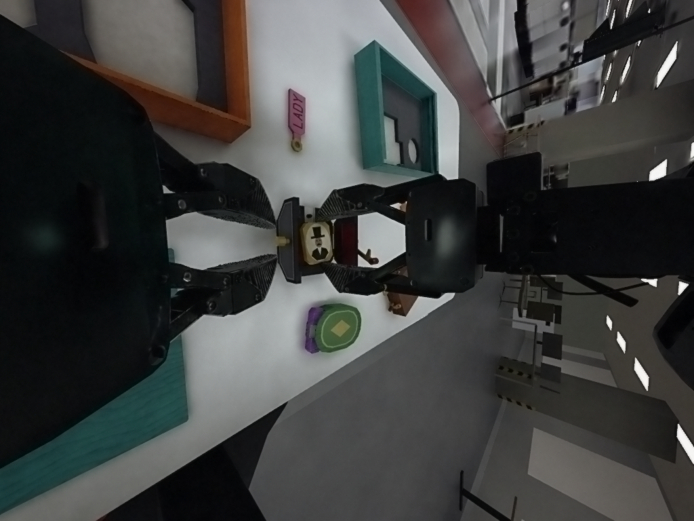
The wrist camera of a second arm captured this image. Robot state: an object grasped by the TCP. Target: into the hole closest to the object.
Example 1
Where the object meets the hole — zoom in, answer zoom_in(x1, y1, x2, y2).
zoom_in(280, 200, 380, 300)
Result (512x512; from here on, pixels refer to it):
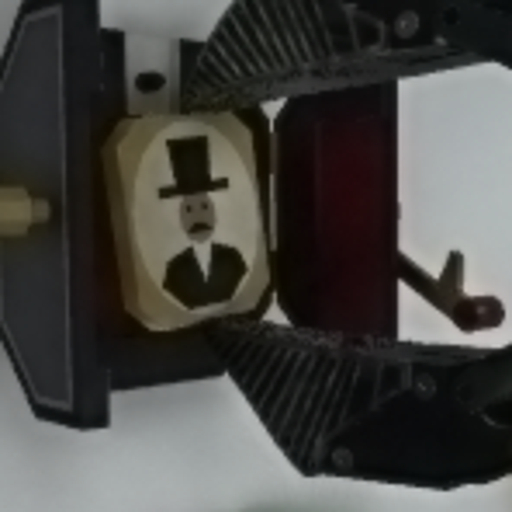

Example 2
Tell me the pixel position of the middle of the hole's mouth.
[158, 228]

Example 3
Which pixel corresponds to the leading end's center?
[181, 218]

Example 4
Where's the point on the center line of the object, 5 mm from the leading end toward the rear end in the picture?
[193, 218]

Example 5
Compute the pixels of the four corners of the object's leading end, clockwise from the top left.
[95, 122], [231, 109], [256, 303], [127, 335]

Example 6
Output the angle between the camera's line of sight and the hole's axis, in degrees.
38°

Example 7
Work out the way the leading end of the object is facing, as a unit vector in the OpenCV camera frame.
[-0.67, -0.03, 0.74]

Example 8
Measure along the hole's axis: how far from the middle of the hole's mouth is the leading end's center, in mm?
8 mm

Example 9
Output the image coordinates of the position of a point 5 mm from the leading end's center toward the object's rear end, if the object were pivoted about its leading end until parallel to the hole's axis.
[194, 218]

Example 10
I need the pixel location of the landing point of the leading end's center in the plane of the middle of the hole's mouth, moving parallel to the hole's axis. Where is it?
[159, 218]

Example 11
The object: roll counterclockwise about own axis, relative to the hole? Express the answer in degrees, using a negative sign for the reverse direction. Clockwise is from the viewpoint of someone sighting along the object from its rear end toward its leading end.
8

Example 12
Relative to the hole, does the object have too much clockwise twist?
No.

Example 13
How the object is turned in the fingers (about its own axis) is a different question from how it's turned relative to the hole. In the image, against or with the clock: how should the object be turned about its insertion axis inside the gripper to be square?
with the clock

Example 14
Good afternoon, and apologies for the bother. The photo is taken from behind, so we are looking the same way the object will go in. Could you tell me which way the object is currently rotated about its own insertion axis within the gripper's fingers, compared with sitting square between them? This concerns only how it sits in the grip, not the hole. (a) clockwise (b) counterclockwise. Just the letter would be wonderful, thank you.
b

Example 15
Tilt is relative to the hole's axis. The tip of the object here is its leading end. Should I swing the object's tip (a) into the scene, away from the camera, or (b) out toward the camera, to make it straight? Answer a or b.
b

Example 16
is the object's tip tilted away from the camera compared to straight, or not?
yes

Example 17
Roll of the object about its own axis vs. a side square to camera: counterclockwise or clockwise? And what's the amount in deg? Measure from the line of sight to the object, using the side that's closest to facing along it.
Counterclockwise, 6°

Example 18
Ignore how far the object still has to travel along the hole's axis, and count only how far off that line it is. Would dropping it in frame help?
Yes

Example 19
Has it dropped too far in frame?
No
